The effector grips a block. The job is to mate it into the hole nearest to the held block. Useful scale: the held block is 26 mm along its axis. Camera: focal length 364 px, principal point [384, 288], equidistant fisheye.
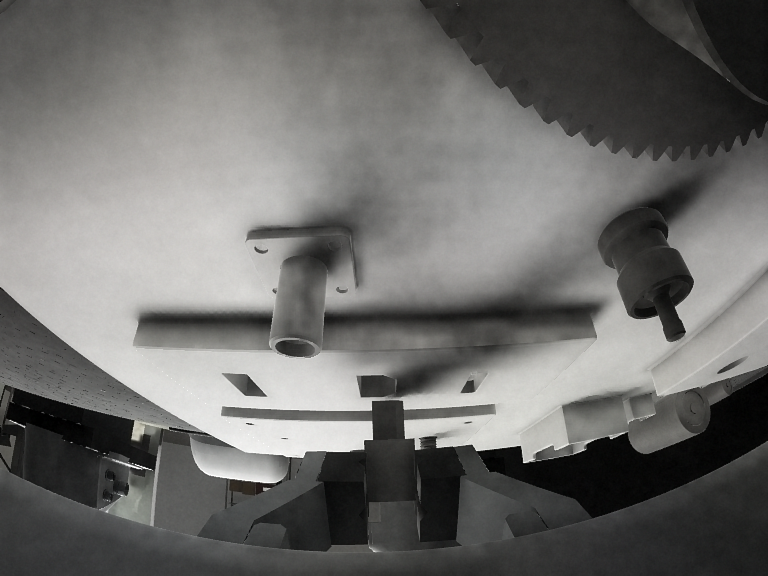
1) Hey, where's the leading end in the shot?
[387, 404]
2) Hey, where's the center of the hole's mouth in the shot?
[377, 387]
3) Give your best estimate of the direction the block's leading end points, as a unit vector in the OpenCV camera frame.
[-0.03, -0.91, 0.42]
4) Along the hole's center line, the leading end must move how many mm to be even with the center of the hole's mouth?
4 mm
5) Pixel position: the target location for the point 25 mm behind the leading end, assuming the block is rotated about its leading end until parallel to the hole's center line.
[390, 493]
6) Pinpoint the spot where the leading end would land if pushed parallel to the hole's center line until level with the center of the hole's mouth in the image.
[386, 391]
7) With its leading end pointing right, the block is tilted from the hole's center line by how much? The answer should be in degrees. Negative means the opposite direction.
-1
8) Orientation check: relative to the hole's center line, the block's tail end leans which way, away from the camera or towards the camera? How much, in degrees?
away, 10 degrees
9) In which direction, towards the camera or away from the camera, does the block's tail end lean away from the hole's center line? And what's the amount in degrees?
away, 10 degrees
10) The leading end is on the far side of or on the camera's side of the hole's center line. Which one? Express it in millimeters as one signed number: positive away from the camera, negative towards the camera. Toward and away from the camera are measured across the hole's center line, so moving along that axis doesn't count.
3
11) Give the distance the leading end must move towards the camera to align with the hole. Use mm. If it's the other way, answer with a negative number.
3
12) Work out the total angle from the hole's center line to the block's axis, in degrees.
10 degrees
